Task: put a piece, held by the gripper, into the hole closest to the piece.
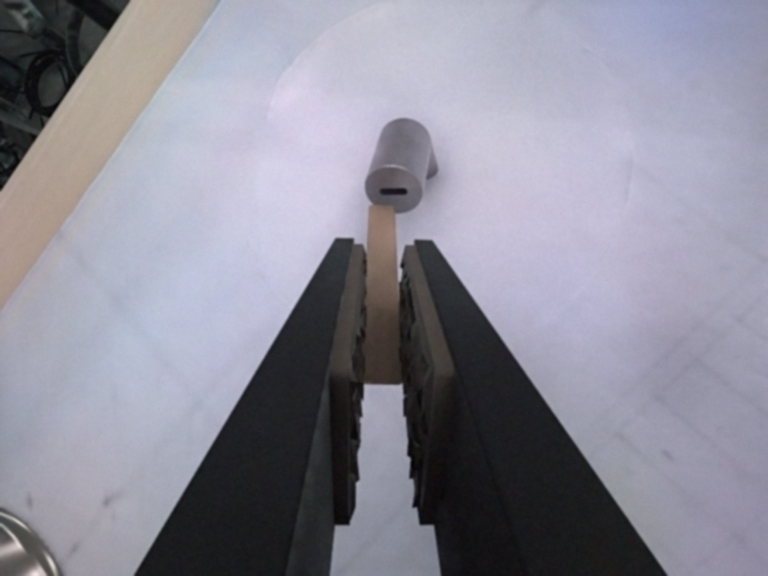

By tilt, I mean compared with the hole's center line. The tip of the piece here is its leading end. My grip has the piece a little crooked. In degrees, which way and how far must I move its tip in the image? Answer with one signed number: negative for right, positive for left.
-8°
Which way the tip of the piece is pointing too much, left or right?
It points too much to the left.
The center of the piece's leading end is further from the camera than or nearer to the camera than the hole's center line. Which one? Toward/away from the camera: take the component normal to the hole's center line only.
Further
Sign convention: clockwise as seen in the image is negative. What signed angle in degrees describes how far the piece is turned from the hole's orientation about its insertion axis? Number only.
-12
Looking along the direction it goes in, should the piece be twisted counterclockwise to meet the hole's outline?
Yes.
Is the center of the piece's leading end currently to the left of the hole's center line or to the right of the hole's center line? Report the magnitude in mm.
2.4 mm left
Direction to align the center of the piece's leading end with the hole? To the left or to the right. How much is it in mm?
2.4 mm right
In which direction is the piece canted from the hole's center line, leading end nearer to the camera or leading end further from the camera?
Further
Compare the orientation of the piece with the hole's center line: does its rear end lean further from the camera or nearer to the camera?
Nearer
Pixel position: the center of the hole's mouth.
(393, 191)
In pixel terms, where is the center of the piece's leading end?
(381, 206)
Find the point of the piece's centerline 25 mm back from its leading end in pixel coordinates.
(381, 257)
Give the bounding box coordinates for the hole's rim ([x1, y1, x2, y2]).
[379, 188, 407, 195]
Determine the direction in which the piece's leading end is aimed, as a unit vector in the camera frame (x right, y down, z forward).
[-0.01, -0.72, 0.70]
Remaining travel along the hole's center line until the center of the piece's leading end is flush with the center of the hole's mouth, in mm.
4.0 mm
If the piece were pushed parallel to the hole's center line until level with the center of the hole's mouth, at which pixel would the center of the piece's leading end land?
(383, 198)
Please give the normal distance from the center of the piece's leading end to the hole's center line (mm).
4.6
